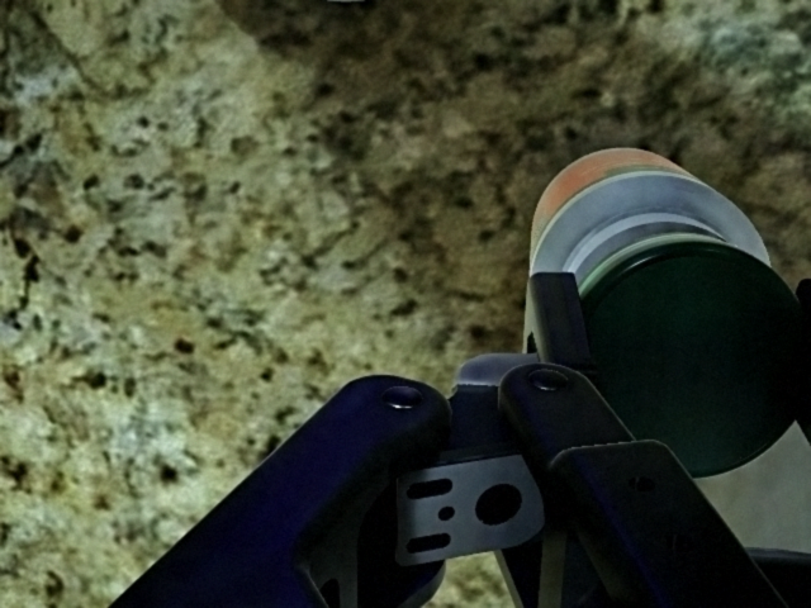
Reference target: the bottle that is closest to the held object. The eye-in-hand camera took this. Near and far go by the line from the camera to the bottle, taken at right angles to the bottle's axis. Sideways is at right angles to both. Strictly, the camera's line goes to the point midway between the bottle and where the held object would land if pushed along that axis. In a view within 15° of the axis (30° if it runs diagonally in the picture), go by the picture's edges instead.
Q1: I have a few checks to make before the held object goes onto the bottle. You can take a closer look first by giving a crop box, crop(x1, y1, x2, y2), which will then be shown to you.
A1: crop(381, 178, 811, 608)
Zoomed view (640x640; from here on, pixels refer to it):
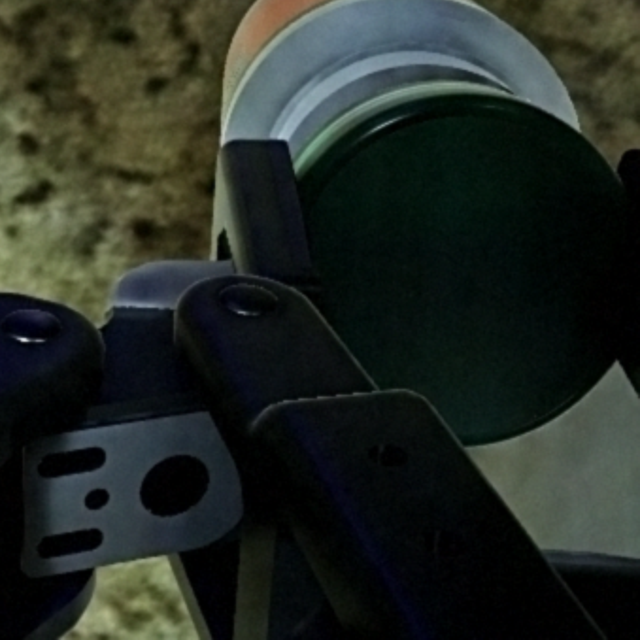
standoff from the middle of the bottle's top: 17.8 mm
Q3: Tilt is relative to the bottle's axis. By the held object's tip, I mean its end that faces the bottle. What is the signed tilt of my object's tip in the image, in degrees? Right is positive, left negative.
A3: -4.2°
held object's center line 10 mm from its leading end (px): [451, 270]
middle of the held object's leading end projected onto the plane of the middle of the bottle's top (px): [415, 211]
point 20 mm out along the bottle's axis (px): [439, 251]
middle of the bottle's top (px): [417, 209]
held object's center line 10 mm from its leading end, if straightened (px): [445, 273]
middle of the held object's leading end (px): [433, 248]
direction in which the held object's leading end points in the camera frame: [0.07, -0.19, 0.98]
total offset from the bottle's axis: 0.4 mm
